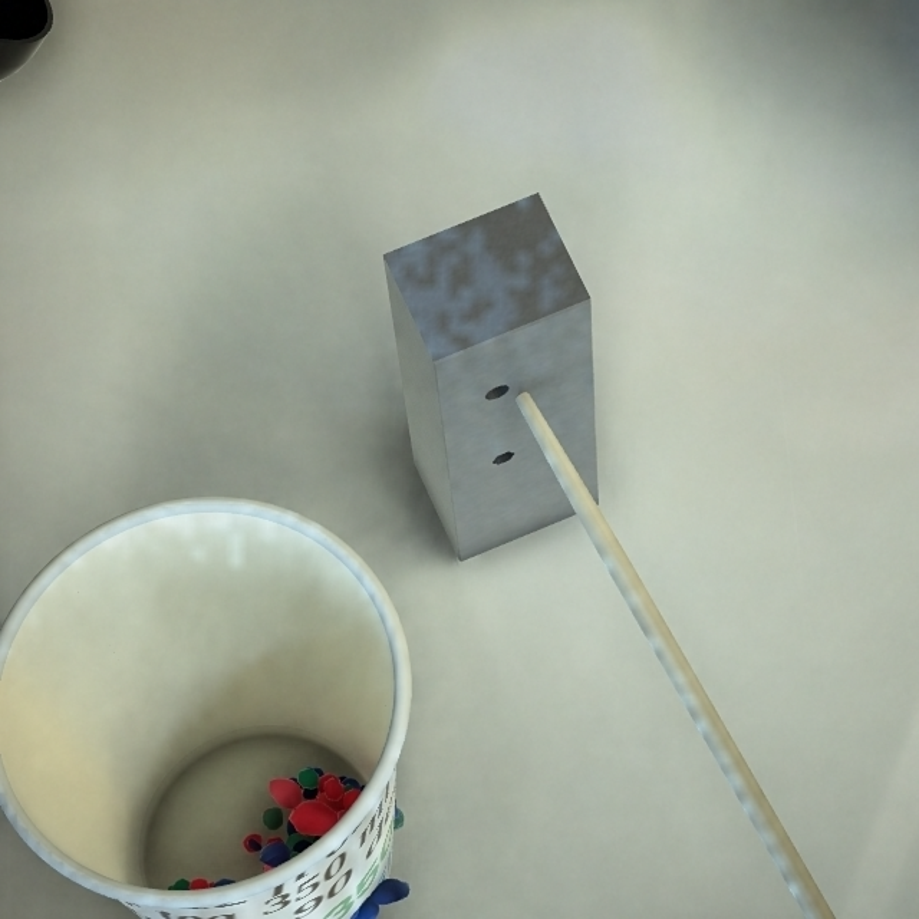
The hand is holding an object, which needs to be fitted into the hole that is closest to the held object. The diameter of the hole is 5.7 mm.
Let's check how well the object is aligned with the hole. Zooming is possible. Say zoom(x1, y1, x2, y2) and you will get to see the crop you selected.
zoom(450, 330, 600, 480)
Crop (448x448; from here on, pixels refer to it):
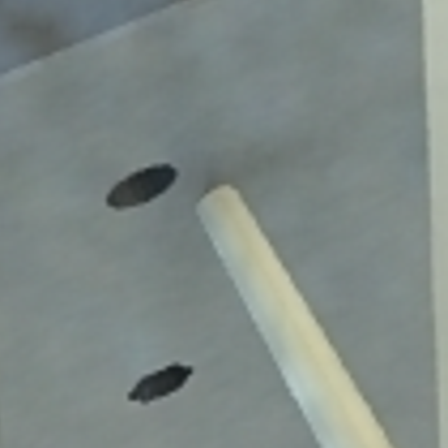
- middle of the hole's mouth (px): (141, 187)
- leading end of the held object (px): (214, 197)
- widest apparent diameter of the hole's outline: 78 px
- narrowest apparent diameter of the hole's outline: 32 px
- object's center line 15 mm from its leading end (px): (303, 354)
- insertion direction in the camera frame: [-0.39, -0.83, 0.39]
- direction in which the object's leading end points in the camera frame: [-0.43, -0.77, 0.47]
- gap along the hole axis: 1.4 mm
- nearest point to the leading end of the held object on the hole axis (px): (149, 202)
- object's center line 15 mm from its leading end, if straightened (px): (295, 368)
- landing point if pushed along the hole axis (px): (207, 181)
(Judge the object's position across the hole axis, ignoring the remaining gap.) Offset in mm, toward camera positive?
-4.3 mm
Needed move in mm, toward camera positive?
4.3 mm
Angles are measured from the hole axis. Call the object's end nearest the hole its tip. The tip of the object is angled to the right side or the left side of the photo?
It is angled to the left side.
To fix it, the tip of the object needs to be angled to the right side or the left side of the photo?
It needs to be angled to the right side.
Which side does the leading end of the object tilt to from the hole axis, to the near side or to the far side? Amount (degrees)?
far side, 5°
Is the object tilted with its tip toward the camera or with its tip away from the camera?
It's tilted 5° with its tip away from the camera.
